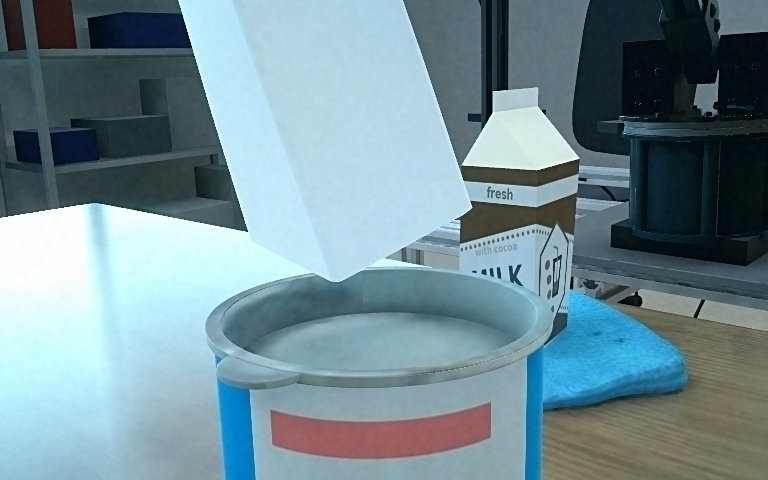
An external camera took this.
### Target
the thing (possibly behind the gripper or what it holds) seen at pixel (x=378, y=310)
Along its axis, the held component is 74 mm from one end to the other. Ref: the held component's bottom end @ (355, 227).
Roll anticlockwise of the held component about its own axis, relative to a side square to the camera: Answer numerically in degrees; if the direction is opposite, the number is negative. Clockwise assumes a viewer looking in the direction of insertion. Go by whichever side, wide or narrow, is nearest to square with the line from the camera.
+25

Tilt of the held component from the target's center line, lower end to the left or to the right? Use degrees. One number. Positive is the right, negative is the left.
+14

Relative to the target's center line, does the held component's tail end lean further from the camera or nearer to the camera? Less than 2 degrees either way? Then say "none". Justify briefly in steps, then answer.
If it were straight, the held component would be seen about 78° from end-on
It's seen about 66° from end-on
Its tail end leans 78 - 66 = 12° nearer to the camera, so its lower end points further from the camera
So: Nearer

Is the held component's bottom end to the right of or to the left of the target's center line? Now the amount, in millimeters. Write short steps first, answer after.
Lower end at (355, 227), target at (378, 310)
Gap along the axis ≈ 15.2 mm
Pushed straight in, it lands at (358, 298)
Its miss has a component of 19.7 px to the left
Scale that way ≈ 4.96 px/mm
Offset = 19.7 / 4.96 = 4.0 mm
So: Left, 4.0 mm

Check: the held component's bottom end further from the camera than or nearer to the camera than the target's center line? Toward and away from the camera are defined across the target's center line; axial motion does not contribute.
Further
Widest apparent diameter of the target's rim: 315 px
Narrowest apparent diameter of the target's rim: 100 px
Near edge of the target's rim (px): (383, 371)
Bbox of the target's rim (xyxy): [221, 269, 536, 370]
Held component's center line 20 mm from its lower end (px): (326, 135)
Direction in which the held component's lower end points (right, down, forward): [0.27, 0.87, 0.43]
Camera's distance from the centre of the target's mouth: 14.8 cm
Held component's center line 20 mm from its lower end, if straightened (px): (351, 127)
